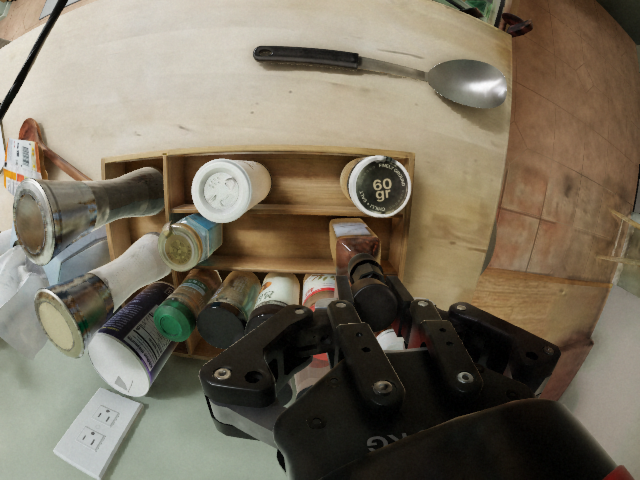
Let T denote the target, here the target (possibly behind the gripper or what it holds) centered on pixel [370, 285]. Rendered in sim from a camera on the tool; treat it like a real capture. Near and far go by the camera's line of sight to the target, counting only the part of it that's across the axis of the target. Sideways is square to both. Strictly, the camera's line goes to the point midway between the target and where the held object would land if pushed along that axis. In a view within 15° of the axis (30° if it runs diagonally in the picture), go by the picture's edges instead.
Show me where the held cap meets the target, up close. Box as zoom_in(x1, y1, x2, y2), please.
zoom_in(300, 230, 410, 340)
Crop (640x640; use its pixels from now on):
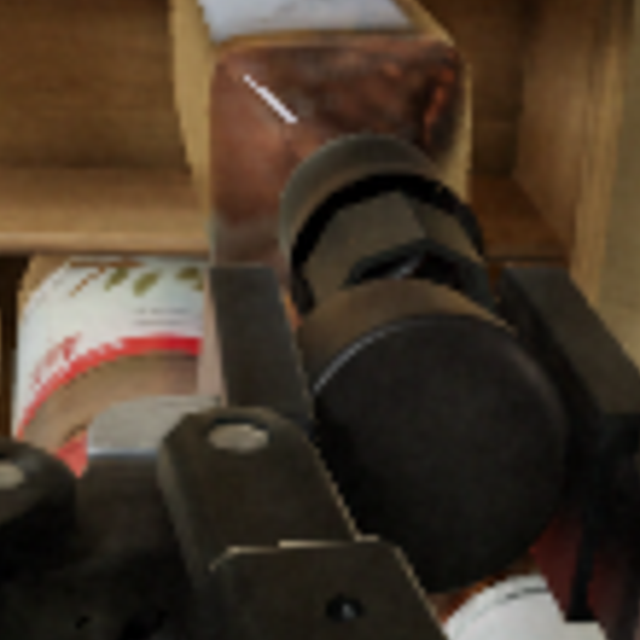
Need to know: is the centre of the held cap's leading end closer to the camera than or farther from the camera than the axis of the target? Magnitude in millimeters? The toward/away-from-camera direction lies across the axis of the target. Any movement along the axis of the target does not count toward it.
6.2 mm closer
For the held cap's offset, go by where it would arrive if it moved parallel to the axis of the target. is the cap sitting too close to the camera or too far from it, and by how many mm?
too close to the camera, 6.2 mm
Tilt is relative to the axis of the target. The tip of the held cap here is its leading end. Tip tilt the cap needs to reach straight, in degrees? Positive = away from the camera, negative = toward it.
-12°
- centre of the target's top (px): [411, 322]
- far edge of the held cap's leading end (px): [442, 509]
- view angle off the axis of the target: 28 degrees
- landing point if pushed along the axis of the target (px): [349, 299]
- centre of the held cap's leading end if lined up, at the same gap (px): [462, 427]
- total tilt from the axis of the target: 13 degrees
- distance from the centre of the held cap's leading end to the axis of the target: 8.3 mm
